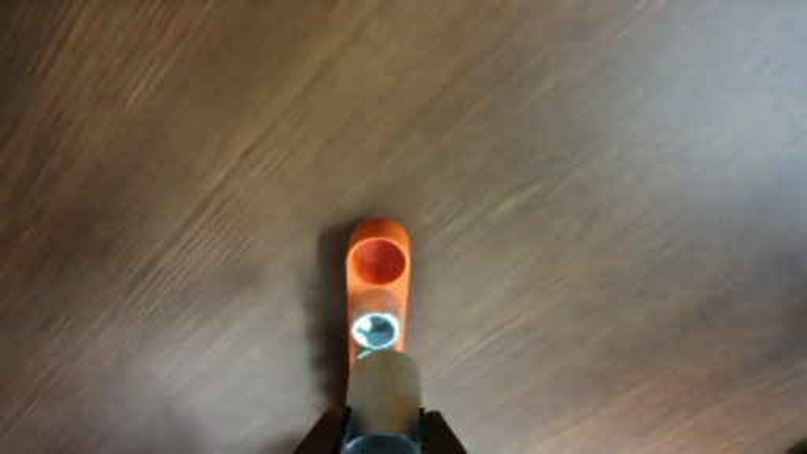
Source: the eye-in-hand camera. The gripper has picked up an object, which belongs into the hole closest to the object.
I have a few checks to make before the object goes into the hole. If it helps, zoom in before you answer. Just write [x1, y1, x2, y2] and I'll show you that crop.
[290, 164, 580, 454]
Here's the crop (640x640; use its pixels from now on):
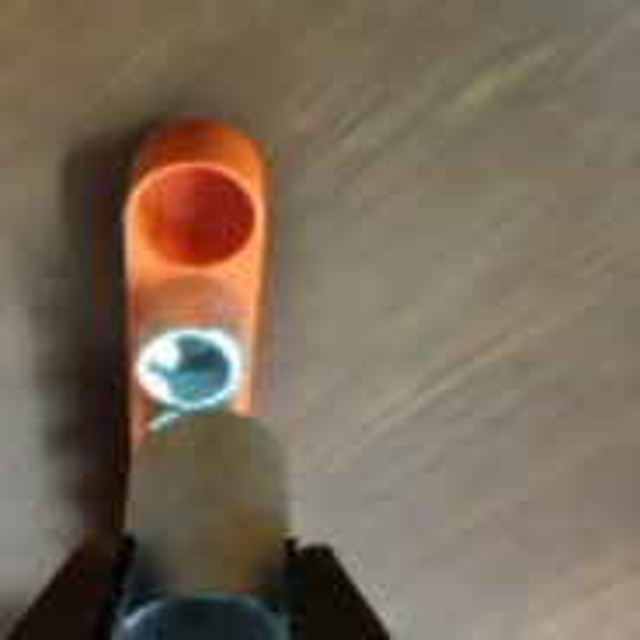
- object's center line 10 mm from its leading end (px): [208, 545]
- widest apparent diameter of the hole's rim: 120 px
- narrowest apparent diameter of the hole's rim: 98 px
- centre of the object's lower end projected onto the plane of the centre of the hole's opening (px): [217, 233]
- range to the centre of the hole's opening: 14.1 cm
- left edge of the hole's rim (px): [133, 215]
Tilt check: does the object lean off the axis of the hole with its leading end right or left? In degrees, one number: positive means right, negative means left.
-0.4
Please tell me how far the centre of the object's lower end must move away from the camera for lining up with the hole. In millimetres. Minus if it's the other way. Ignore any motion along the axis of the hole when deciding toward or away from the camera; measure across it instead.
-2
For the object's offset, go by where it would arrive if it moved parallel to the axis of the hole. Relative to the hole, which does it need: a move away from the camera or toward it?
toward
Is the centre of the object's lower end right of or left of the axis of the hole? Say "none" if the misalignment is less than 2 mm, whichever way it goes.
right
